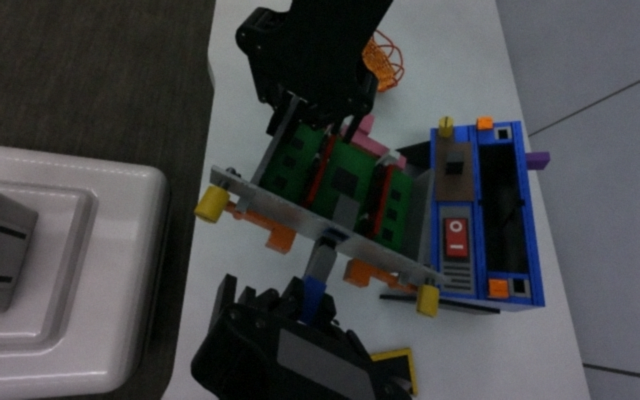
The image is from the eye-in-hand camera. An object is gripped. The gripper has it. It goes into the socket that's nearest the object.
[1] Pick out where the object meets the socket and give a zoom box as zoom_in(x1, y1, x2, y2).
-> zoom_in(270, 210, 400, 340)
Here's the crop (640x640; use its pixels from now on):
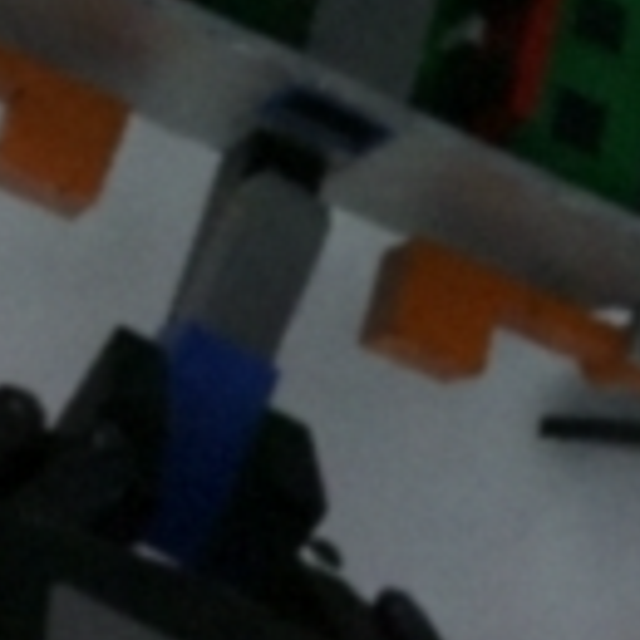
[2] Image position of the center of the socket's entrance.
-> (327, 122)
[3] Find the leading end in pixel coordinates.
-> (290, 191)
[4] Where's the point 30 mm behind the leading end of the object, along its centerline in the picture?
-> (197, 397)
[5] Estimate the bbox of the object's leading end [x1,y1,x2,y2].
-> [245, 166, 336, 214]
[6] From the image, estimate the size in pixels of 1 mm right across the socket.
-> 7.1
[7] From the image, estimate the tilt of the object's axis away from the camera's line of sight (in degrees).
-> 72°
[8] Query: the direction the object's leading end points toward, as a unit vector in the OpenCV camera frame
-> [0.41, -0.80, 0.43]
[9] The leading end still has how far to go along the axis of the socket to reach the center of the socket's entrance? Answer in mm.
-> 12.2 mm
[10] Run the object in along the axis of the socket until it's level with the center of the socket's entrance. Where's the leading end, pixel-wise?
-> (315, 112)
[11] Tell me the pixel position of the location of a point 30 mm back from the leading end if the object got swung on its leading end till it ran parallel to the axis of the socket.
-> (222, 406)
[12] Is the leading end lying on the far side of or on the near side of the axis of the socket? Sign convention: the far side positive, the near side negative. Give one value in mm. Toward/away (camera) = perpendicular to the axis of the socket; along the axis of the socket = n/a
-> -2.1
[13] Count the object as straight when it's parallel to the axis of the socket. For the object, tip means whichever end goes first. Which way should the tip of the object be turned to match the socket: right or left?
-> Left
